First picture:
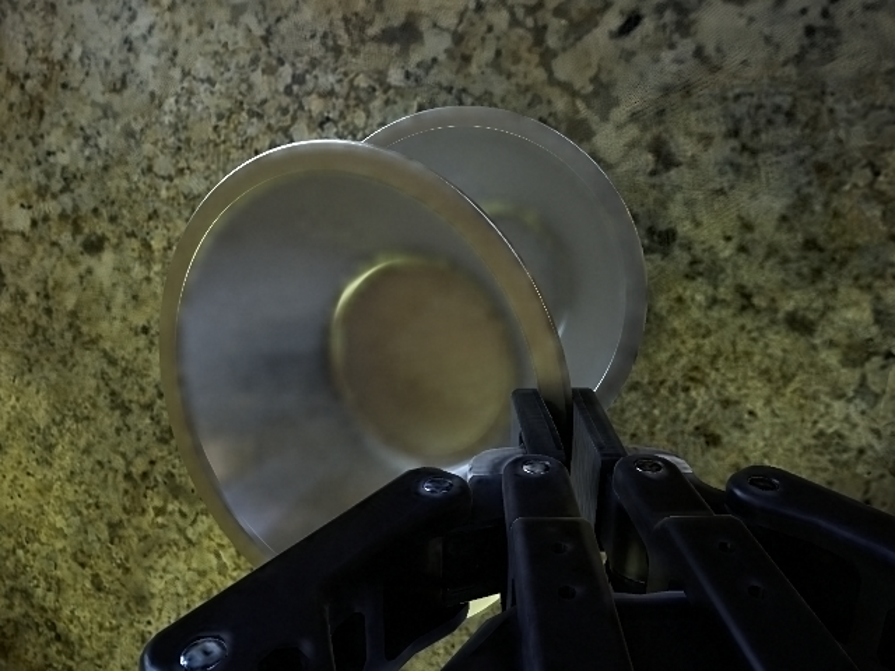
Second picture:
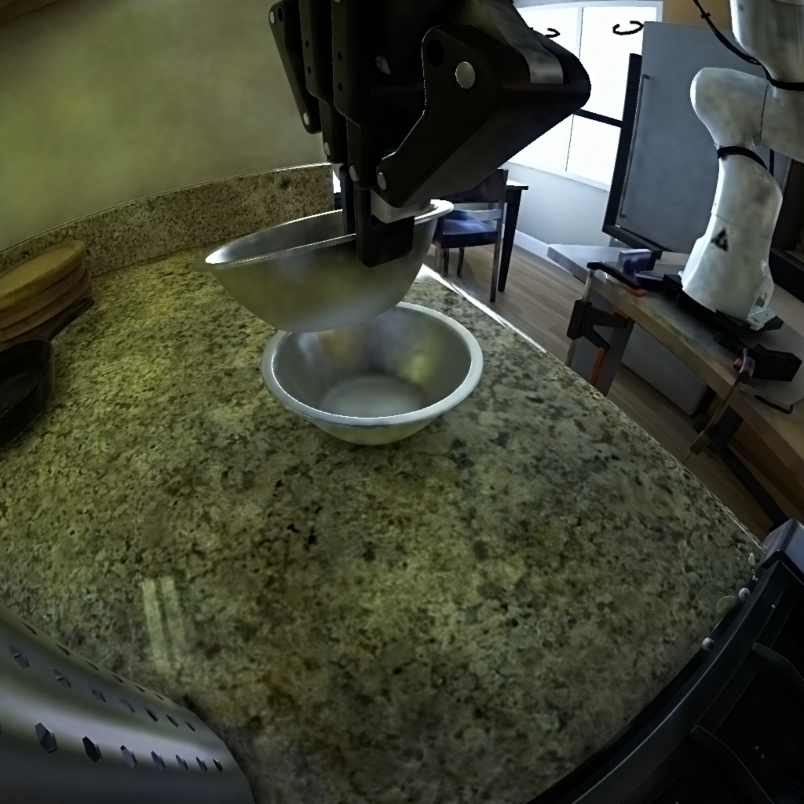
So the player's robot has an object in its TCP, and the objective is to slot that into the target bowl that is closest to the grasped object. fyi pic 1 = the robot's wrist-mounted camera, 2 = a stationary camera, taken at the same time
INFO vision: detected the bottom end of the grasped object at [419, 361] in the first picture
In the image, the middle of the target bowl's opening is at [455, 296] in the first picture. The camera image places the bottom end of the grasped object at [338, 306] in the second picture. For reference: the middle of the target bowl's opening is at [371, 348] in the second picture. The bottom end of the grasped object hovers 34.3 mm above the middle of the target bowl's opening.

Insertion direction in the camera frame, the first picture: [0.30, -0.13, 0.95]
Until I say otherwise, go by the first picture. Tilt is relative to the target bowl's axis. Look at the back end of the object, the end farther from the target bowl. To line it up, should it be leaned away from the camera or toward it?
Toward it
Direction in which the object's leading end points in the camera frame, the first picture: [0.48, -0.19, 0.85]
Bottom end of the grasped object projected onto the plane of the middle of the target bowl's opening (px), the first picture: [449, 347]
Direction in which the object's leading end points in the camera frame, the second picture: [0.15, 0.83, 0.54]
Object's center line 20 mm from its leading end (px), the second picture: [330, 273]
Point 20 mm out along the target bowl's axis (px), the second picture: [370, 321]
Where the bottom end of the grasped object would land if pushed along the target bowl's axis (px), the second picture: [341, 356]
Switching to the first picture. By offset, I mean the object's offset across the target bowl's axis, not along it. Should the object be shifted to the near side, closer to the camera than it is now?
Yes
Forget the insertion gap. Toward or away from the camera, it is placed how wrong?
Too far away from the camera
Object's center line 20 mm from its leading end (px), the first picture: [386, 375]
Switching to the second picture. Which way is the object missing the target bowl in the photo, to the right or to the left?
It's missing it to the left.
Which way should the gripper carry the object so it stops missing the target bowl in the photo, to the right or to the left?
It should carry it to the right.
